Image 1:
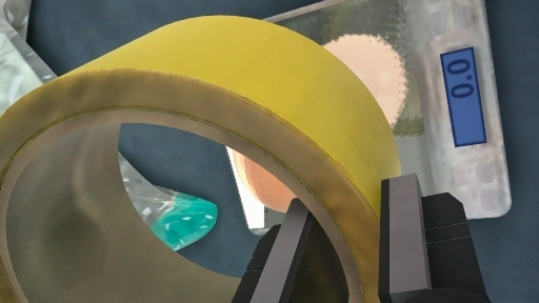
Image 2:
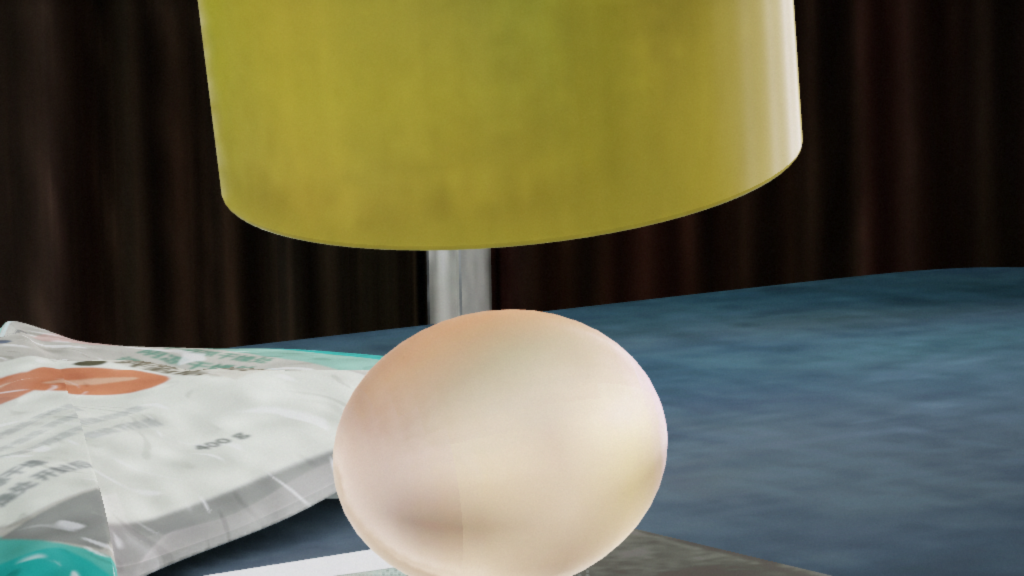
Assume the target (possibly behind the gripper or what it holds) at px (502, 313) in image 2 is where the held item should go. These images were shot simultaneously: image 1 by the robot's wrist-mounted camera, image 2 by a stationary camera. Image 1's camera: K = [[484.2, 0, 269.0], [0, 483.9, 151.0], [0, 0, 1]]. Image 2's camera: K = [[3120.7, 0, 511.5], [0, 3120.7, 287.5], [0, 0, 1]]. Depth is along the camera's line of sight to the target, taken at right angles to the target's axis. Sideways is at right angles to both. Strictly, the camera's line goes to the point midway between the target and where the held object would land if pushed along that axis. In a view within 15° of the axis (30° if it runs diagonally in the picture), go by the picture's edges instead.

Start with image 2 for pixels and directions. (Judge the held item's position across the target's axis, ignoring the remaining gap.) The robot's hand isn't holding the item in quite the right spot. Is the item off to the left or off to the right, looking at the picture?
It's off to the right.
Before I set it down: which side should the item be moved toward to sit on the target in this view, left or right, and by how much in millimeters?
Left, 3 millimeters
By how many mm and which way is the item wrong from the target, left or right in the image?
3 mm right
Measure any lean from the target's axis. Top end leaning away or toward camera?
toward
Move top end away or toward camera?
away
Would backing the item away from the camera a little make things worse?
Yes
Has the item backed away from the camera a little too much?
Yes
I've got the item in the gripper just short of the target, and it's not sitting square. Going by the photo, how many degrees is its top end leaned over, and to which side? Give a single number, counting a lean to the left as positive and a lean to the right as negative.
3.3°
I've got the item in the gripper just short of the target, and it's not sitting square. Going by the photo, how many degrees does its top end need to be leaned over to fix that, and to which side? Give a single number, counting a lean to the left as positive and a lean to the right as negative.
-3.3°
